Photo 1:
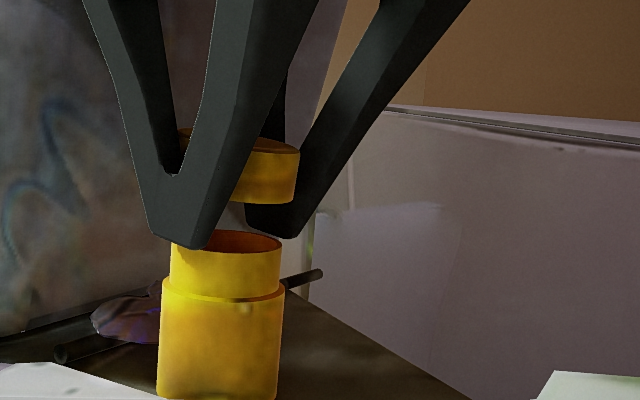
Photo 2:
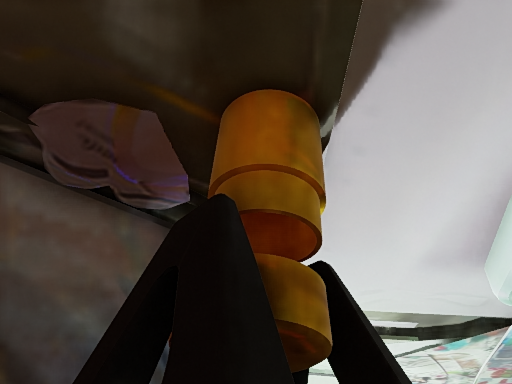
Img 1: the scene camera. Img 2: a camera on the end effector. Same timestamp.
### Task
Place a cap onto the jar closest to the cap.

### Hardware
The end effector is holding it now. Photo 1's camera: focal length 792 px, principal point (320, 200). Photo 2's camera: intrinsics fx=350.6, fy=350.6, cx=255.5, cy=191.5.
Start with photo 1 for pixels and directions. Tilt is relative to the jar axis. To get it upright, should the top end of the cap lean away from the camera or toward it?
away
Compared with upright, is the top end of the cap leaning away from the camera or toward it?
toward
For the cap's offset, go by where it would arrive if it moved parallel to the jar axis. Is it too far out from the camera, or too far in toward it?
Too far out from the camera, 2.0 mm.
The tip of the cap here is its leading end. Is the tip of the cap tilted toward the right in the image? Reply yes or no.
no
